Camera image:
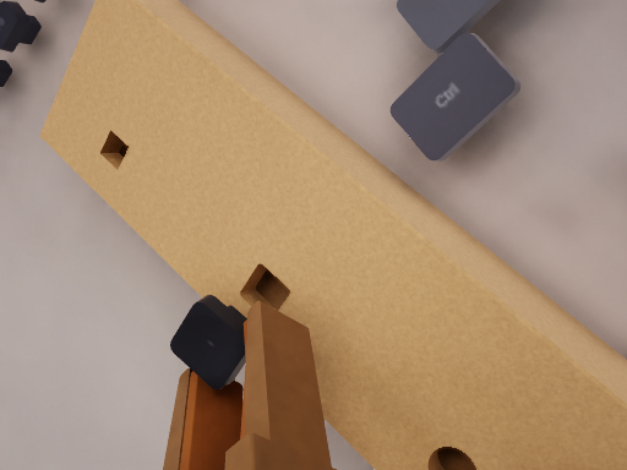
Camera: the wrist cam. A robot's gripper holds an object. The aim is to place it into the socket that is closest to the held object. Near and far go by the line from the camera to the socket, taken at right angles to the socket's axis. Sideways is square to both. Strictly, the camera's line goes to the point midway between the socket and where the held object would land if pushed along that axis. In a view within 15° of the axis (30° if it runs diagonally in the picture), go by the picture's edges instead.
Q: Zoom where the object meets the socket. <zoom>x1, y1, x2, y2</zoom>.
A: <zoom>180, 220, 340, 380</zoom>
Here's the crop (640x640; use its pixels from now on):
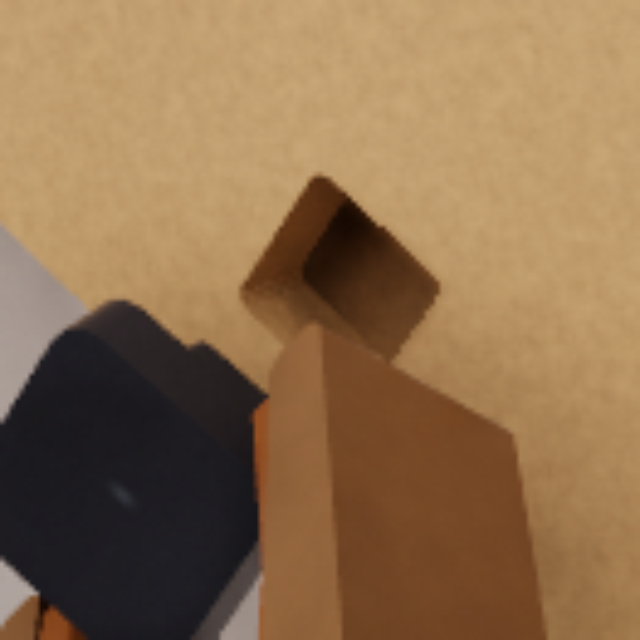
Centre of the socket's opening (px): (336, 291)
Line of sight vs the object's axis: 36°
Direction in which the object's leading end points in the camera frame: [0.39, -0.18, 0.90]
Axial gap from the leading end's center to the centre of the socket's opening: 11.5 mm
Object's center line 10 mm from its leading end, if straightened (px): (112, 486)
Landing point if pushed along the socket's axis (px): (328, 387)
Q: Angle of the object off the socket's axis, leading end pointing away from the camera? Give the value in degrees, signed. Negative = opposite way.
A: 4
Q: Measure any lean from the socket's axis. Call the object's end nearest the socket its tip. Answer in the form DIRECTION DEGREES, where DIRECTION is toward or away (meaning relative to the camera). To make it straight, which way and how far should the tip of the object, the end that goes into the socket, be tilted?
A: toward 4
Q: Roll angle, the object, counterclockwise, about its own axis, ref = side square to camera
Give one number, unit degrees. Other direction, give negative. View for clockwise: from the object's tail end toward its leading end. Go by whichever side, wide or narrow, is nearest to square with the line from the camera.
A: 21
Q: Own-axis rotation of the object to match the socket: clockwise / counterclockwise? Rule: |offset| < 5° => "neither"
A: neither
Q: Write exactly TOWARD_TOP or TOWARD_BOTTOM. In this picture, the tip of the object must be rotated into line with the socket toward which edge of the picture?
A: TOWARD_BOTTOM
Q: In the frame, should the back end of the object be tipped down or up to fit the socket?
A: up
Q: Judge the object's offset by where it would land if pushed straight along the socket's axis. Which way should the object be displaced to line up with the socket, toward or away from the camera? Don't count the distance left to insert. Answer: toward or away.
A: toward
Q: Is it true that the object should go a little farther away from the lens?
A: No
